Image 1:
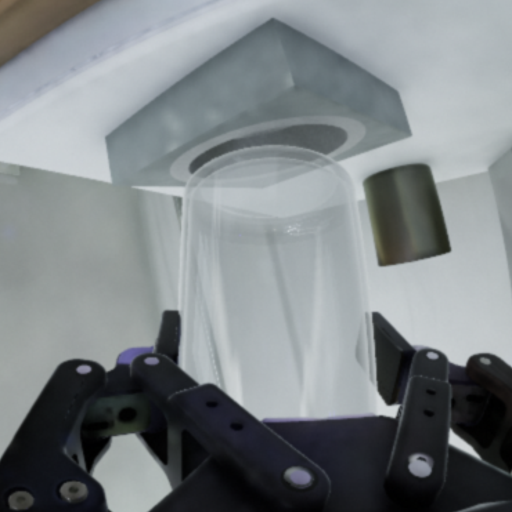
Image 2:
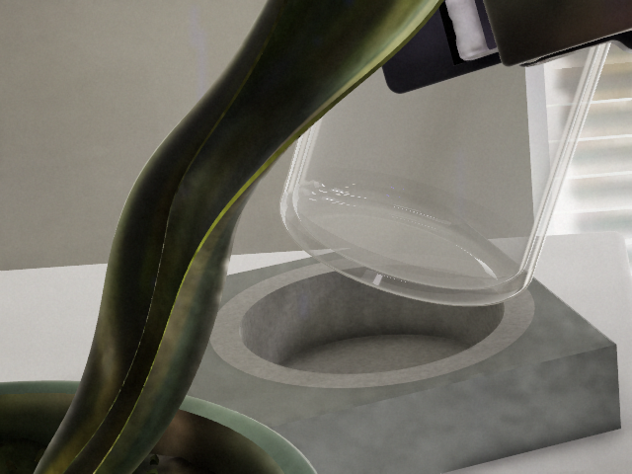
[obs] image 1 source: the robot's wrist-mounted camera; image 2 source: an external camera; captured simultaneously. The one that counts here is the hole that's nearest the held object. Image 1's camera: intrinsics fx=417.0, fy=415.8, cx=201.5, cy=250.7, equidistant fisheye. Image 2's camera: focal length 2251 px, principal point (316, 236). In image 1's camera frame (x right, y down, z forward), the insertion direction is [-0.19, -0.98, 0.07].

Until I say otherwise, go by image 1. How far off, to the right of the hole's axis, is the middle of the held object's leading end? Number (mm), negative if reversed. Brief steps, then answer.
Leading end at (268, 188), hole at (268, 155)
Gap along the axis ≈ 17.2 mm
Pushed straight in, it lands at (260, 151)
Its miss has a component of 7.8 px left
Scale that way ≈ 2.19 px/mm
Offset = 7.8 / 2.19 = 3.6 mm
Answer: -3.6

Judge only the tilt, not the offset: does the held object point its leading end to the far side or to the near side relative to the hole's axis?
far side

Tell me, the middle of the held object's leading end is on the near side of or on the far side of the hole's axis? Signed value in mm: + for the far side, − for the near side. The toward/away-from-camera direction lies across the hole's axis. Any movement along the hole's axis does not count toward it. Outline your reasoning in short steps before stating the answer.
Image 1: leading end at (268, 188), hole at (268, 155)
Image 2: leading end at (400, 256), hole at (371, 316)
Let g be the gap along the axis, d the offset away from image 1's camera, and s the offset to the right in image 1
s ≈ -3.6 mm
In image 1 it looks 14.2 mm out along the axis: 0.97 g + 0.26 d = 14.2
In image 2 it looks 9.8 mm across the axis (right is positive): -0.95 d - 0.3 s = 9.8
Solving: g = 17.1 mm, d = -9.2 mm
Answer: -9.2

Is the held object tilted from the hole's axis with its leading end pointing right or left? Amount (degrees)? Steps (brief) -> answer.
Leading end at (268, 188)
50 mm back along its center line: (274, 300)
If it were straight, that would be at (291, 301)
The difference has a component of 15.8 px left
At about 2.42 px/mm, that's 15.8 / 2.42 = 6.5 mm
Its back end leans asin(6.5 / 50) = 7° that way, so its leading end points right
Answer: right, 7 degrees
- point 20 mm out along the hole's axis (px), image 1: (278, 196)
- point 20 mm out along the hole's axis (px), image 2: (365, 251)
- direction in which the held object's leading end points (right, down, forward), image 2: [-0.27, 0.91, 0.33]
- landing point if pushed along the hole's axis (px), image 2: (405, 312)

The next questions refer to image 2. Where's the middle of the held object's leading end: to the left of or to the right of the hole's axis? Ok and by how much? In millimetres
right, 9.8 mm

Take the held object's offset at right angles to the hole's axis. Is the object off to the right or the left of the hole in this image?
The right

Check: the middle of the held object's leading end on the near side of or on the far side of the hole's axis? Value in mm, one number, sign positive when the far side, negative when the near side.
0.7
